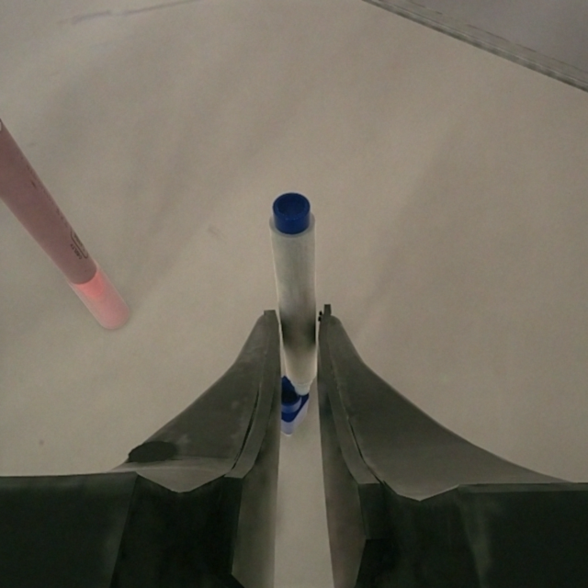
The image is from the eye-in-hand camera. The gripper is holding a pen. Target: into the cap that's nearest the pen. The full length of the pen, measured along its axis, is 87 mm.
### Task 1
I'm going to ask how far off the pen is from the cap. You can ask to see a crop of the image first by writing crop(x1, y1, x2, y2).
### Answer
crop(260, 350, 360, 450)
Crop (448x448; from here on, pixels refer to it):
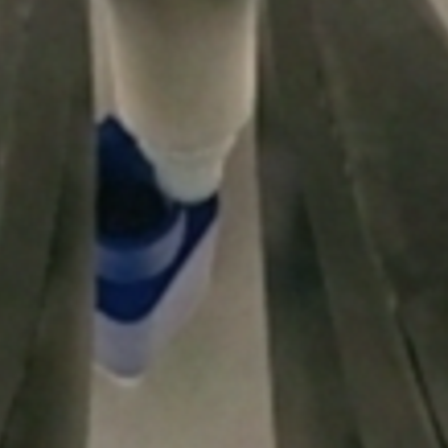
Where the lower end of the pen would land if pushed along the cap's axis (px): (190, 193)
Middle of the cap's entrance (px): (125, 189)
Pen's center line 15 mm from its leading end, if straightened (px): (196, 133)

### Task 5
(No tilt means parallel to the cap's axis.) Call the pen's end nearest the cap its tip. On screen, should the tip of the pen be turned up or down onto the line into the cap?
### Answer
up

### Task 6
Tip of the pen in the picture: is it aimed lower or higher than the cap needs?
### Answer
lower
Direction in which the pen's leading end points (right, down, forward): [0.04, 0.57, 0.82]
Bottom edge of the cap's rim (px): (125, 239)
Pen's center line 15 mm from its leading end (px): (184, 97)
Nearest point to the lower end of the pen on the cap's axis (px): (125, 187)

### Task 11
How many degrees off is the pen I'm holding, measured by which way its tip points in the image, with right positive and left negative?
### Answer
2.8°

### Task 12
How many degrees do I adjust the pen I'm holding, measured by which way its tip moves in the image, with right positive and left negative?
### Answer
-2.8°

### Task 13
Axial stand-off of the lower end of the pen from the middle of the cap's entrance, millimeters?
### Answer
Unclear when looking along the axis: roughly 0 to 6 mm. A look from the side would settle it.
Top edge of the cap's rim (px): (125, 140)
